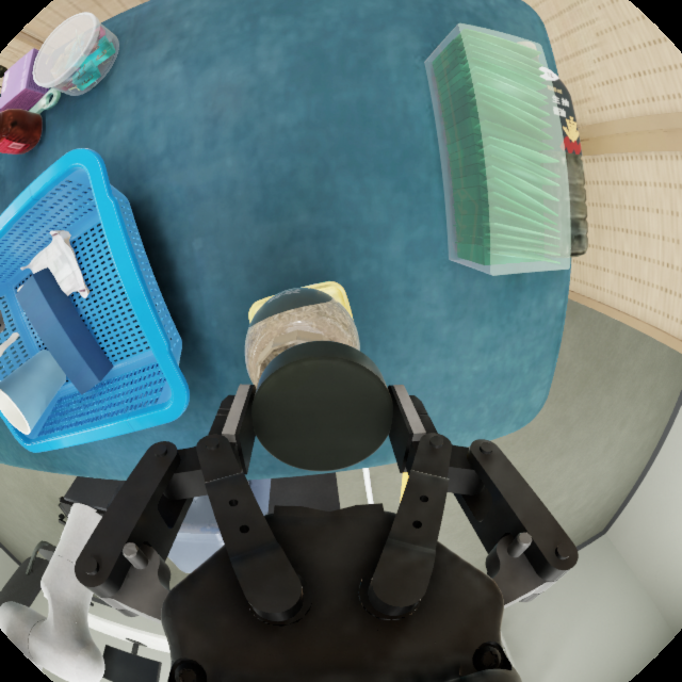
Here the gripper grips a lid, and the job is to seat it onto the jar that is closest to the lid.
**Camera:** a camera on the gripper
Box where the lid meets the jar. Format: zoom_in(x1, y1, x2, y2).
zoom_in(230, 290, 440, 500)
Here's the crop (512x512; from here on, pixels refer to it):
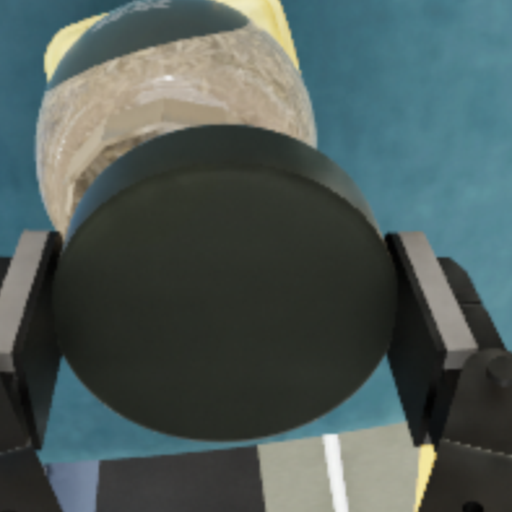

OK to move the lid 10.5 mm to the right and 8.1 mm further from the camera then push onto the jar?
Not yet. That move goes the wrong way. Move the lid 10.5 mm to the left and 8.1 mm further from the camera. Then push it straight on.

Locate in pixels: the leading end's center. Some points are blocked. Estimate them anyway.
(223,266)

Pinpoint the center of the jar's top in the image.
(173,232)

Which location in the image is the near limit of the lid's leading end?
(222,120)

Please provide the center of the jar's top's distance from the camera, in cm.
17.9 cm

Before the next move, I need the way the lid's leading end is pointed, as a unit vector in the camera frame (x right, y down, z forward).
[-0.08, -0.39, 0.92]

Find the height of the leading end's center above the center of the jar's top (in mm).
28.2

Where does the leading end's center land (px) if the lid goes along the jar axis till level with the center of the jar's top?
(217,200)

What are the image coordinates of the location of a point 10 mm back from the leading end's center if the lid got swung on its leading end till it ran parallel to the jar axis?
(225,295)

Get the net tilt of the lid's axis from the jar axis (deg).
1
